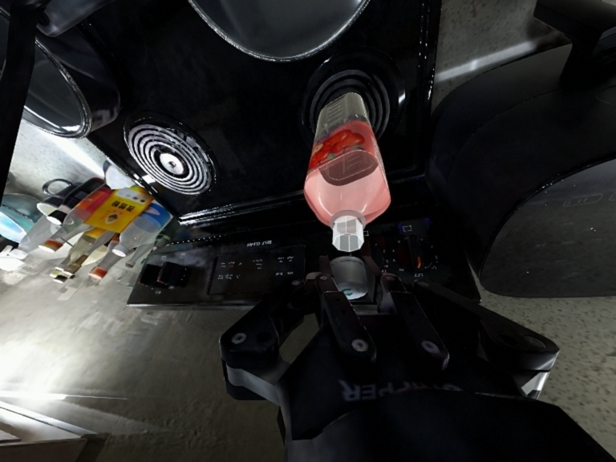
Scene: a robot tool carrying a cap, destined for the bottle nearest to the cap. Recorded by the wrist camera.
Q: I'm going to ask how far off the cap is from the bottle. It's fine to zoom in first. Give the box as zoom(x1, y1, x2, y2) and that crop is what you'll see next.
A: zoom(290, 230, 390, 330)
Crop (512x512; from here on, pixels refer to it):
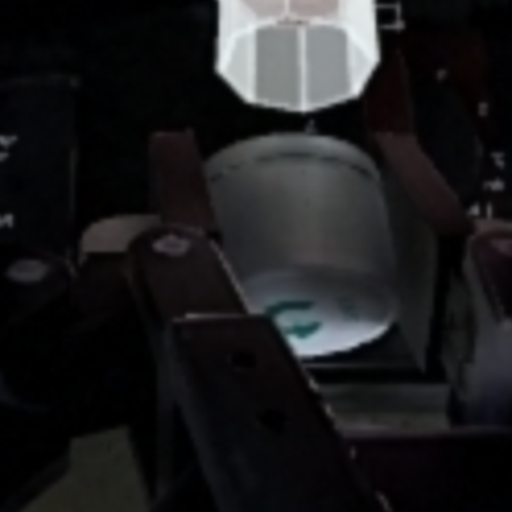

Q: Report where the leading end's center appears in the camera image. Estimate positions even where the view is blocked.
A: (283, 186)

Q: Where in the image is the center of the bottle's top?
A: (295, 65)

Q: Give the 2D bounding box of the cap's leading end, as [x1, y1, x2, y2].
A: [189, 131, 379, 235]

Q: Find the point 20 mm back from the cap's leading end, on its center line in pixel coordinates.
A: (300, 298)

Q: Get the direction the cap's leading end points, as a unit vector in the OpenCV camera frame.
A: [0.00, -0.73, 0.69]

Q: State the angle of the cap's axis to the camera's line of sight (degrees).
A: 58°

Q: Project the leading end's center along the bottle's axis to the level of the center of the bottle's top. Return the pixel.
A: (282, 117)

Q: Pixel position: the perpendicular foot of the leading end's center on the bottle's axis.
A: (296, 136)

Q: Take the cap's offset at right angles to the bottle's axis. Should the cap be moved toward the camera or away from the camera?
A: toward the camera

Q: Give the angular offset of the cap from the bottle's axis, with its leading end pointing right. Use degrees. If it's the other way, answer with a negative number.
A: -7

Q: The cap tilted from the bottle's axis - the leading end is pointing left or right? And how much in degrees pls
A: Left, 7°
